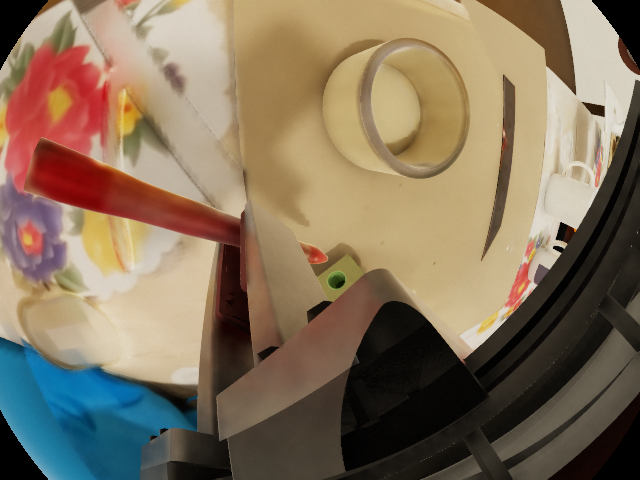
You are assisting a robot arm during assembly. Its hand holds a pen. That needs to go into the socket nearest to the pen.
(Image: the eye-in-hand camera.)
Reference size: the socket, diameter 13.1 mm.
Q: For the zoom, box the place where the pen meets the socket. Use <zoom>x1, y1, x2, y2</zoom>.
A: <zoom>300, 220, 400, 320</zoom>
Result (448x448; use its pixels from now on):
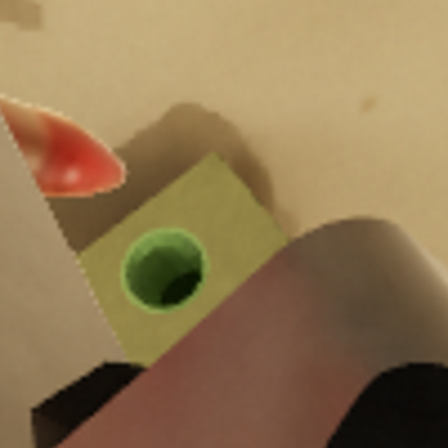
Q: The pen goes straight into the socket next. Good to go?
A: Not yet. Tilt the pen's tail end 7 deg to the right and 16 deg toward the top of the picture, pivoting on its leading end. Shift the pen 1.5 mm to the left and 3.1 mm toward the bottom of the picture. Then push it straight in.
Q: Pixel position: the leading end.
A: (111, 173)
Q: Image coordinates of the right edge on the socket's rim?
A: (203, 264)
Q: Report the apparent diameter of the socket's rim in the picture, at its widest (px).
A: 81 px
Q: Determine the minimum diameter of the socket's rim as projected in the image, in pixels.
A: 72 px
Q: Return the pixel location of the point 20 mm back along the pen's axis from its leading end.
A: (46, 154)
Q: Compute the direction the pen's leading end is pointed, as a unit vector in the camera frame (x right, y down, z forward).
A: [0.43, 0.19, 0.89]
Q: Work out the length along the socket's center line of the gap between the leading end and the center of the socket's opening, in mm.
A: 32.0 mm
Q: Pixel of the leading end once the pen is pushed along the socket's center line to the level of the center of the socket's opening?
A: (172, 250)
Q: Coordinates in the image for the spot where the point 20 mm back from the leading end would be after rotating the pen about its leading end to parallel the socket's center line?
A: (62, 110)
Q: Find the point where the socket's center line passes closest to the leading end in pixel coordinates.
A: (102, 195)
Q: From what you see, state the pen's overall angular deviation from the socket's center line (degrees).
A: 17 deg
